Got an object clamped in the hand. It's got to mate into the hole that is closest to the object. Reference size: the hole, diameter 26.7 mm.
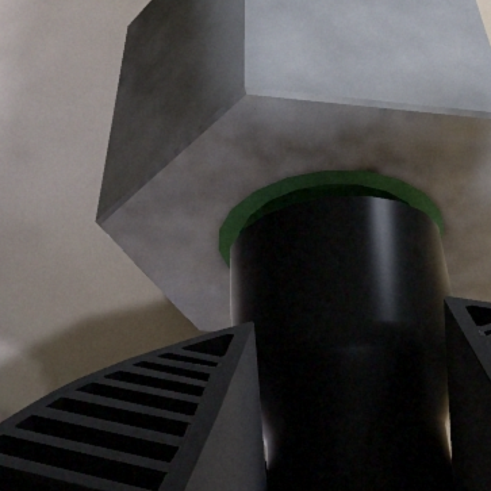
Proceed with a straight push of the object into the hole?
Not yet. Tilt the object's back end 5 degrees toward the camera, pivoting on its leading end. Move the object 13.1 mm away from the camera. Then slide it straight in.
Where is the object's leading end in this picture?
(335, 252)
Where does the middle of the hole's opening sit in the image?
(331, 241)
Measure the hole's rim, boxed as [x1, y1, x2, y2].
[239, 184, 422, 289]
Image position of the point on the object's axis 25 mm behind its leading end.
(359, 467)
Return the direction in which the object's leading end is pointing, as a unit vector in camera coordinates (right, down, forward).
[-0.08, -0.78, 0.62]
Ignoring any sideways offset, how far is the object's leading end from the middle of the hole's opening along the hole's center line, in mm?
10.4 mm
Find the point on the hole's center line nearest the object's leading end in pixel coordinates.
(336, 305)
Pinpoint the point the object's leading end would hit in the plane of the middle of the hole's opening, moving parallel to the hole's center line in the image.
(329, 185)
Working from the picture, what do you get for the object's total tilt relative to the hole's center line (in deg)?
6 degrees
